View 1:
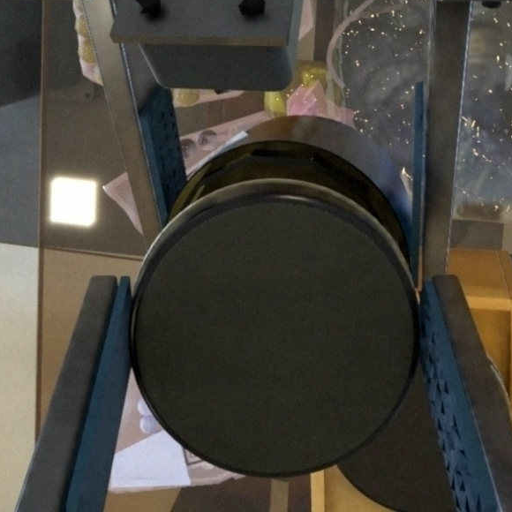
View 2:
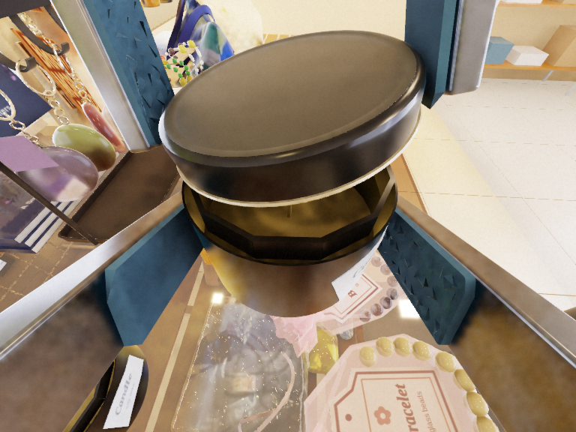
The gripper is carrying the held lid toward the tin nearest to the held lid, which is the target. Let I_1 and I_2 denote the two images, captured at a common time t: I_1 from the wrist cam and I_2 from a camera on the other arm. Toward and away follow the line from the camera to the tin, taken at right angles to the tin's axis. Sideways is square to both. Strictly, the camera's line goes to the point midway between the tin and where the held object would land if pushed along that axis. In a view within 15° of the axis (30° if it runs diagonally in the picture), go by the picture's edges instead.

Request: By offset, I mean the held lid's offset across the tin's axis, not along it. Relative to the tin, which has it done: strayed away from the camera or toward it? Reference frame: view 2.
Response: away
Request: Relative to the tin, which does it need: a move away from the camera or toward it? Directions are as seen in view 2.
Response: toward
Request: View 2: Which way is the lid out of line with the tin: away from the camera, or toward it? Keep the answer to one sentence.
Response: It is out of line away from the camera.
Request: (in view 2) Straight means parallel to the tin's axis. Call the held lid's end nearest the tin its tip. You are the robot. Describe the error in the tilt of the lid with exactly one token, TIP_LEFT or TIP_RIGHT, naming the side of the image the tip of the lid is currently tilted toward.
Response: TIP_RIGHT
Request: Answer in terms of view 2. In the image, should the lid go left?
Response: No
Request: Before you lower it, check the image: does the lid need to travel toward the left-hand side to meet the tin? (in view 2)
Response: No
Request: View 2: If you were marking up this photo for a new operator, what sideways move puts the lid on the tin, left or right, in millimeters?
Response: Right, 0.6 mm
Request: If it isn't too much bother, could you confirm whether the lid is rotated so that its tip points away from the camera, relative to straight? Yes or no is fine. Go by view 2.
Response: Yes
